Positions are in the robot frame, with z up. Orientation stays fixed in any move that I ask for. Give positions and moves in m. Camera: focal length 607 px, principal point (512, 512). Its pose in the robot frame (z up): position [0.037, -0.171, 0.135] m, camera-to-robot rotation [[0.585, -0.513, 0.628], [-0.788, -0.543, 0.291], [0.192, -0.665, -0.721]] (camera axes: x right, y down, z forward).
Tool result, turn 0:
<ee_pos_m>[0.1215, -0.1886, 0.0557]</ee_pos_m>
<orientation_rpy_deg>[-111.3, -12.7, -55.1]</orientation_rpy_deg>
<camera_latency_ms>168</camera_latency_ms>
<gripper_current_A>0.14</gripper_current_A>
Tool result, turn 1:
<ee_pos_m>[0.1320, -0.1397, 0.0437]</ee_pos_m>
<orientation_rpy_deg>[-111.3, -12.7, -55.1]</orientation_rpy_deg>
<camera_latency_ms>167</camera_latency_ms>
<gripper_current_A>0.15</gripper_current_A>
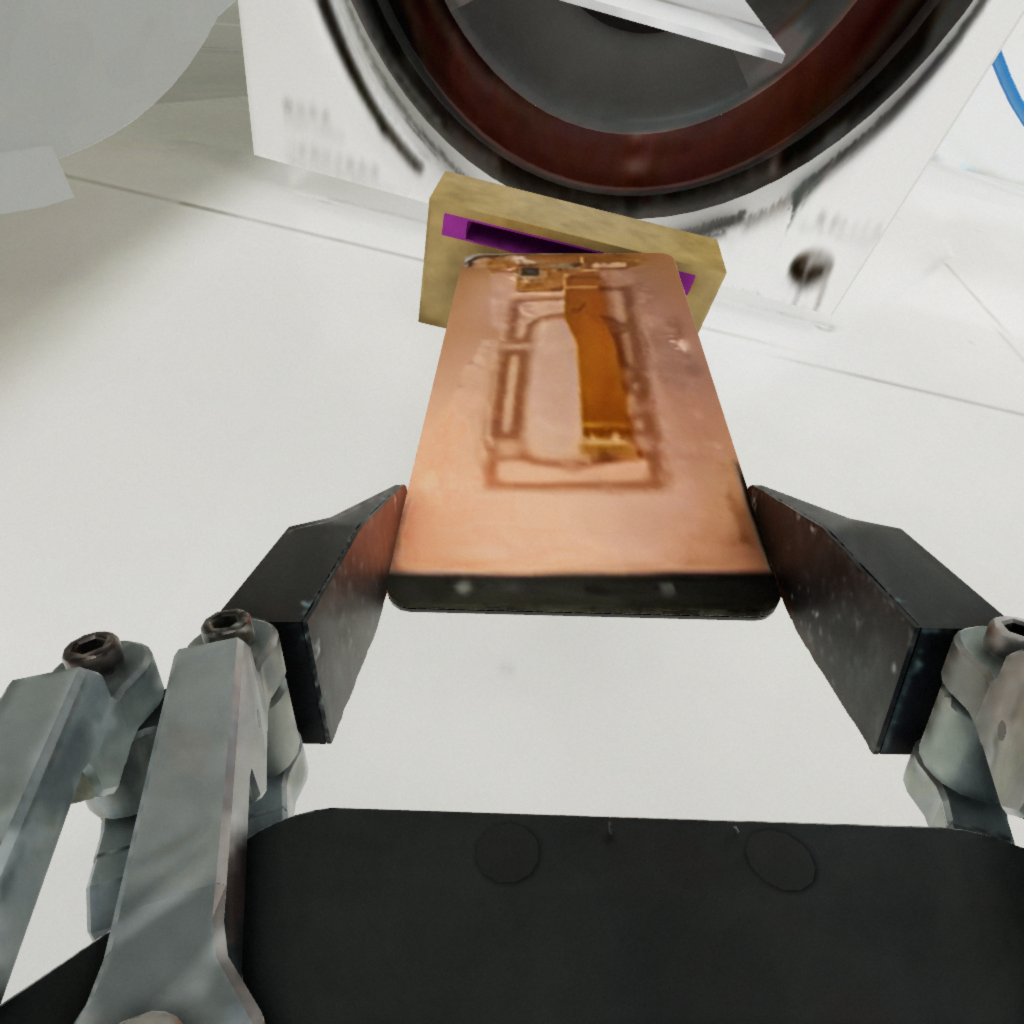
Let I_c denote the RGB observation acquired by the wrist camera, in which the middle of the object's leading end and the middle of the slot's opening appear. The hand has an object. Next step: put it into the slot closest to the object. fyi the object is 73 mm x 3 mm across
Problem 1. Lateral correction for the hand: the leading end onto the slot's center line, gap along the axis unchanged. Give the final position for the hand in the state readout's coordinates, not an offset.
[0.1325, -0.1405, 0.0412]
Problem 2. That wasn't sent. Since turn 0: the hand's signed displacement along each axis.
[0.0105, 0.0489, -0.0120]
